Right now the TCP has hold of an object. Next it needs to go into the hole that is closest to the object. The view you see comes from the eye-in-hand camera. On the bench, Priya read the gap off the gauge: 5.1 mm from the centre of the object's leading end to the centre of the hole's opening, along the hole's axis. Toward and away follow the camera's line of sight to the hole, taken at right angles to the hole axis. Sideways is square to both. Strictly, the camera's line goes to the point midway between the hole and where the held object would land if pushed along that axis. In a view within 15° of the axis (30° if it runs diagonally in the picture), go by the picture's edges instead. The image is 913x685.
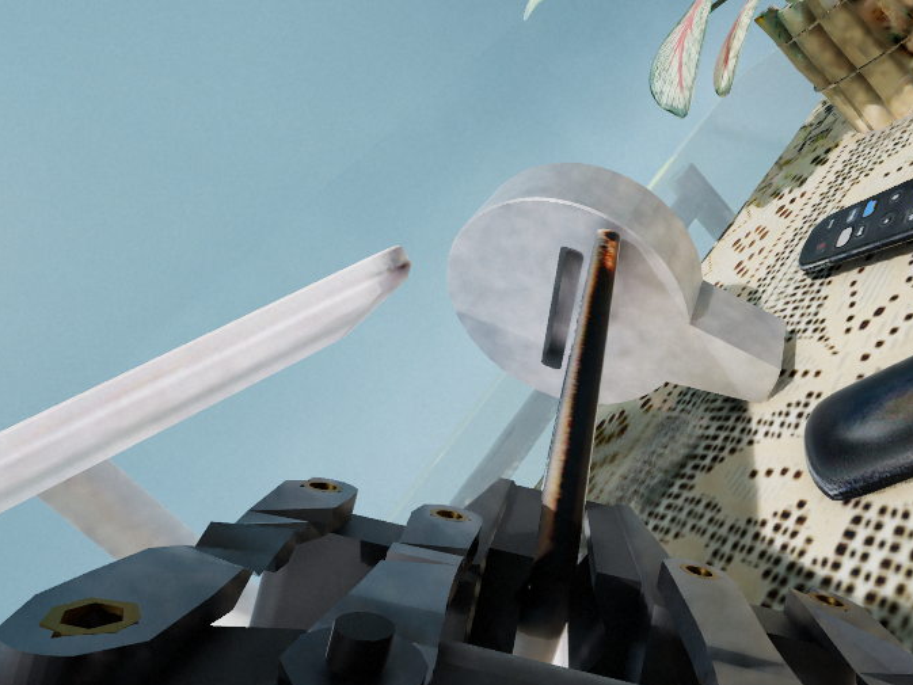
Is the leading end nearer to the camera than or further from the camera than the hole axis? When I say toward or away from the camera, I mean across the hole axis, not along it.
Nearer
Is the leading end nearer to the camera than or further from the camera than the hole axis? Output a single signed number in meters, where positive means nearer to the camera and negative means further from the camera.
0.0246
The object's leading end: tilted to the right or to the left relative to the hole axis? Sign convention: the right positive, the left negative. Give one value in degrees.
-10
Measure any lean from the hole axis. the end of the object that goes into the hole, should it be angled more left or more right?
right
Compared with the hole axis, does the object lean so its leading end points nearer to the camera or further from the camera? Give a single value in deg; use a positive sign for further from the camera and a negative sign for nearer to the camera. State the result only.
8
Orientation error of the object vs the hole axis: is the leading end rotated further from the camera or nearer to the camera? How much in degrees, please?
8° further
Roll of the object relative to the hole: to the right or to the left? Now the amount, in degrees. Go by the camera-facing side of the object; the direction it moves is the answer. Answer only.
0°
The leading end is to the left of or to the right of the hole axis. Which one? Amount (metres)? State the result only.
0.0097 m right
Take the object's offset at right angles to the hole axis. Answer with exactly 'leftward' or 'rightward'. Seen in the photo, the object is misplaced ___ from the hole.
rightward
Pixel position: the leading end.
(592, 296)
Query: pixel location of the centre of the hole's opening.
(560, 313)
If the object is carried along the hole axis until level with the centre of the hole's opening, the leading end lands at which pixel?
(596, 290)
